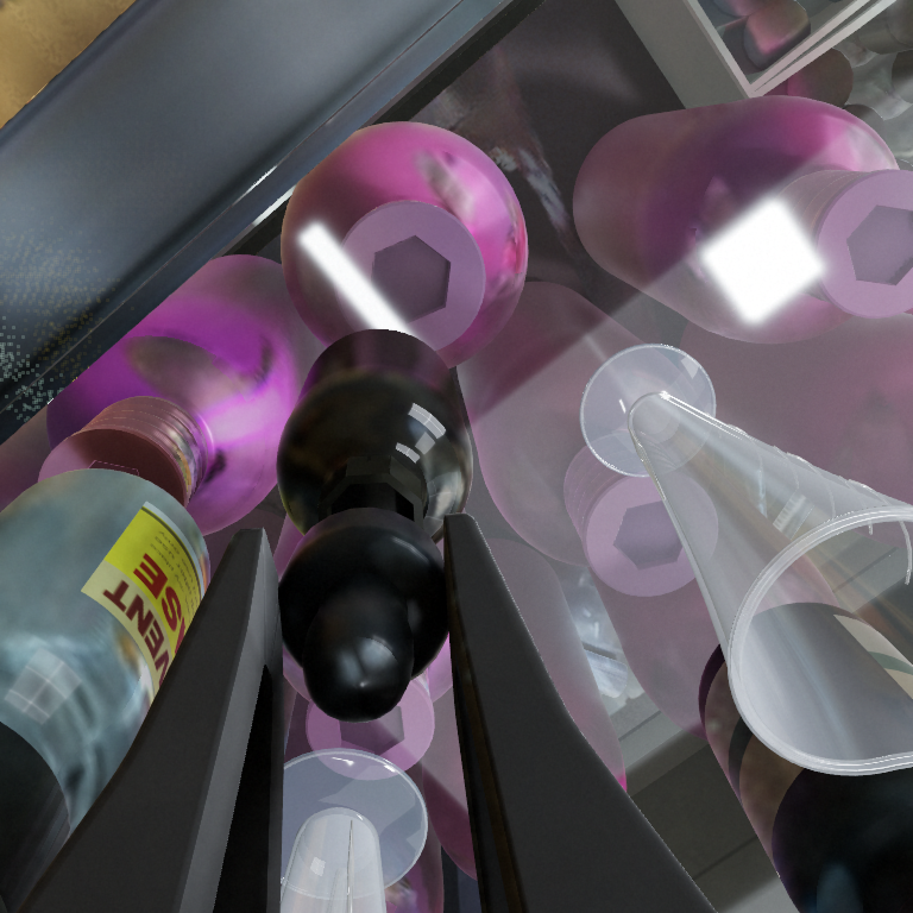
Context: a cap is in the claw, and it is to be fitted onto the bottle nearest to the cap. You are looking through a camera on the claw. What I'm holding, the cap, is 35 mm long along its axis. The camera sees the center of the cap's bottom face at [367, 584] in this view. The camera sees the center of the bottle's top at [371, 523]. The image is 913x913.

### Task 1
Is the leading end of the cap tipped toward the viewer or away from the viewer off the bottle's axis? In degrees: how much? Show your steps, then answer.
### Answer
Leading end at [367, 584]
30 mm back along its center line: [357, 667]
If it were straight, that would be at [357, 708]
The difference has a component of 38.3 px toward the viewer
At about 8.36 px/mm, that's 38.3 / 8.36 = 4.6 mm
Its back end leans asin(4.6 / 30) = 9° that way, so its leading end points away from the viewer
So: away, 9°

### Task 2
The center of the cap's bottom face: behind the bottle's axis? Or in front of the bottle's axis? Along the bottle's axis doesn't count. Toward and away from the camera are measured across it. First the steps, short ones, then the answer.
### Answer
Leading end at [367, 584], bottle at [371, 523]
Gap along the axis ≈ 18.3 mm
Pushed straight on, it lands at [370, 533]
Its miss has a component of 9.7 px away from the viewer
Scale that way ≈ 6.02 px/mm
Offset = 9.7 / 6.02 = 1.6 mm
So: behind
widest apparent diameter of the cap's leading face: 162 px
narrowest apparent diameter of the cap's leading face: 155 px
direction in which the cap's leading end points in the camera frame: [-0.06, -0.16, 0.99]
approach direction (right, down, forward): [-0.06, -0.30, 0.95]
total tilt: 9°
